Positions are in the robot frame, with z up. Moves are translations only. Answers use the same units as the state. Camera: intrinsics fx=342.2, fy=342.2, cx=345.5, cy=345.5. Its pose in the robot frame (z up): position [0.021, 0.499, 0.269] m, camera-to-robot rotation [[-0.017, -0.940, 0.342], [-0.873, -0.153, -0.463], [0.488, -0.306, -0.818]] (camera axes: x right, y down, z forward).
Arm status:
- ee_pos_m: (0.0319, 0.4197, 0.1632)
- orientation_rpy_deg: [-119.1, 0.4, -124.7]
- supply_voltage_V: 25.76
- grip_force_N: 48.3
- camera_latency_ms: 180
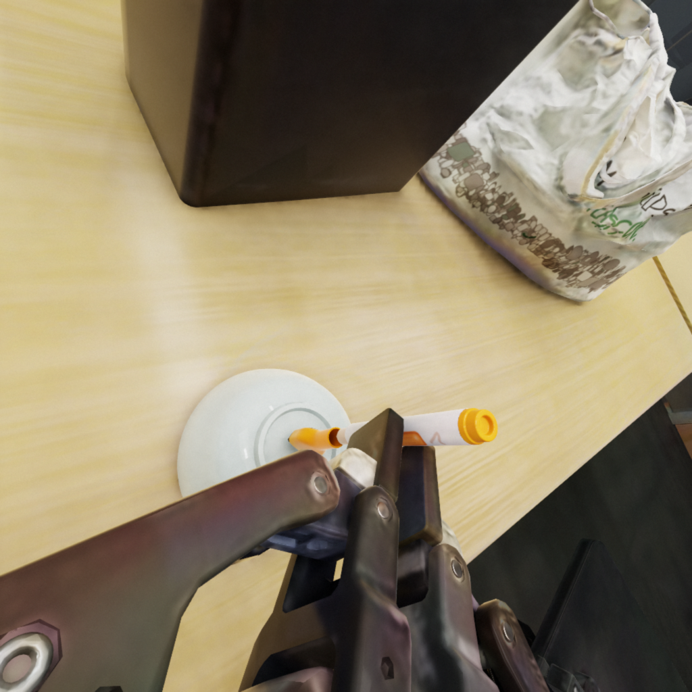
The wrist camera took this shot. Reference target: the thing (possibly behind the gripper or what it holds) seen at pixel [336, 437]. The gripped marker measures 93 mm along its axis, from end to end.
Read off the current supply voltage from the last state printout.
25.76 V
